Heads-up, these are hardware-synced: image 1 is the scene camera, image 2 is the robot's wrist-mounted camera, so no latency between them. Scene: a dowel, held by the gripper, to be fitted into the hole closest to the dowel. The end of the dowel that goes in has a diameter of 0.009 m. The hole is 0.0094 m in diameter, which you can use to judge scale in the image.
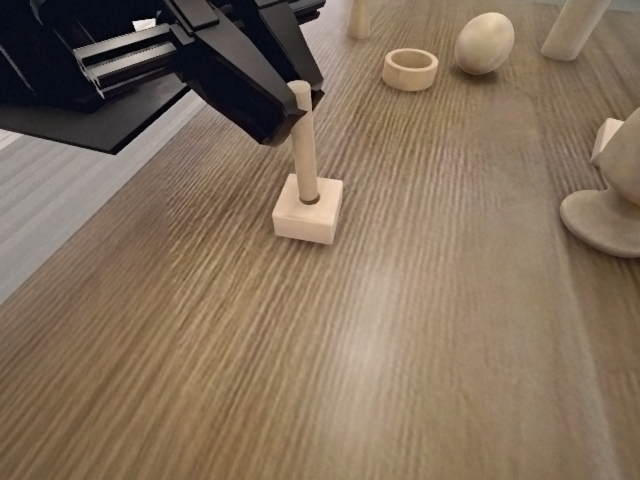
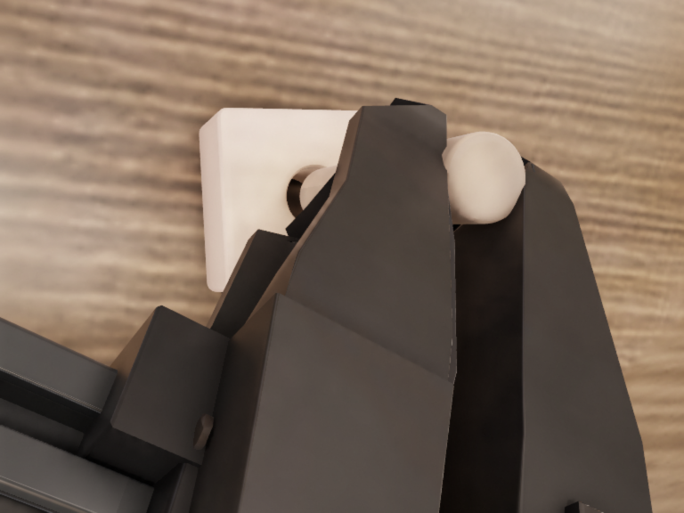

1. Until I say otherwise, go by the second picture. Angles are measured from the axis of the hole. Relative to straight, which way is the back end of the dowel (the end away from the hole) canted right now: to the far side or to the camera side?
Camera side

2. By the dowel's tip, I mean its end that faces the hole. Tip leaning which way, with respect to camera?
Away from the camera.

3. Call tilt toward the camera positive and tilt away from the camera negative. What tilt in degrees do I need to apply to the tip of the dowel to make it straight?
+3°

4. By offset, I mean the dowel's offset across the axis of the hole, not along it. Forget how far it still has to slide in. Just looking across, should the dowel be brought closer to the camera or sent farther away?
closer

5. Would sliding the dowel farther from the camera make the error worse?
Yes

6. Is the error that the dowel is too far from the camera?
Yes

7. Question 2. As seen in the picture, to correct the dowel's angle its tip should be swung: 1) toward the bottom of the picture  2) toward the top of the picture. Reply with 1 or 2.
1

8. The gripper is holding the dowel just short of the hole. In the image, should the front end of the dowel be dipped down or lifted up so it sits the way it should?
down

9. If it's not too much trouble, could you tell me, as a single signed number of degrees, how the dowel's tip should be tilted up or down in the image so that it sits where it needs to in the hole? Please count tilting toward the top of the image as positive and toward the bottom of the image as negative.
-2°
